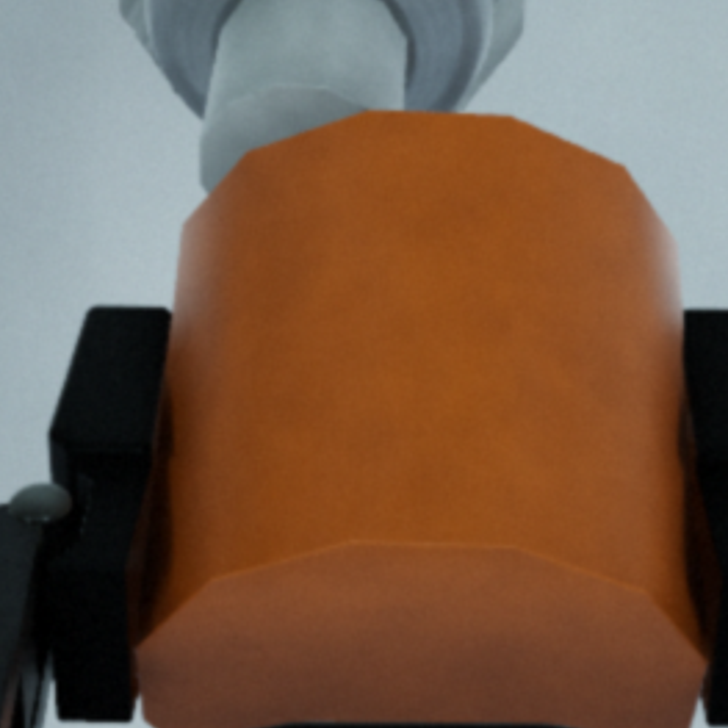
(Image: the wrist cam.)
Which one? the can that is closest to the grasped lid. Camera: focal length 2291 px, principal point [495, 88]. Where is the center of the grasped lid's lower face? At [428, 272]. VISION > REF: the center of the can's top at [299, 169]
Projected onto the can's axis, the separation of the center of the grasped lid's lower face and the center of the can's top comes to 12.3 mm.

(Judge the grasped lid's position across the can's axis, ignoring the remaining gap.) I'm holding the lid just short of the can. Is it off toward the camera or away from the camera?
It's off away from the camera.
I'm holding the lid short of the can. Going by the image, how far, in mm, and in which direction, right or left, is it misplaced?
12 mm, right
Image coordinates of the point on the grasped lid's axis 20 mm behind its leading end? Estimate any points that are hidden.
[424, 468]
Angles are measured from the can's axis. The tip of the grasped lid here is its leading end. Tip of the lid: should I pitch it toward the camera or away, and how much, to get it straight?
Away, 14°
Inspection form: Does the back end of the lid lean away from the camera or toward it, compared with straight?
The back end leans 14° away from the camera.
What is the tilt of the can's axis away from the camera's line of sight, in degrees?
35
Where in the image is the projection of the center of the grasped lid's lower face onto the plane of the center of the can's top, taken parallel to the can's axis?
[432, 189]
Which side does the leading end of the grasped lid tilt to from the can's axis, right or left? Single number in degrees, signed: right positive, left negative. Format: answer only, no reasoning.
-2
